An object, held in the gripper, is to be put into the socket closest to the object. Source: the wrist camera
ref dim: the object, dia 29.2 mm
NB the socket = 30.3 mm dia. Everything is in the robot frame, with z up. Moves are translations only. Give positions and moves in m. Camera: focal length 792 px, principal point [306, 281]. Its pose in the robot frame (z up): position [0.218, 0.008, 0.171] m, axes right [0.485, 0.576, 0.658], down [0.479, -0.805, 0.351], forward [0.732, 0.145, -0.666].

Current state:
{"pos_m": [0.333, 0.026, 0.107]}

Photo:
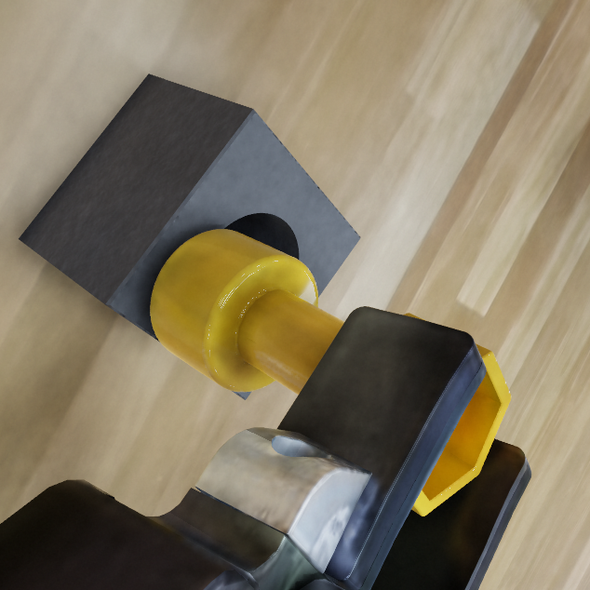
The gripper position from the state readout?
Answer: [0.333, 0.026, 0.107]
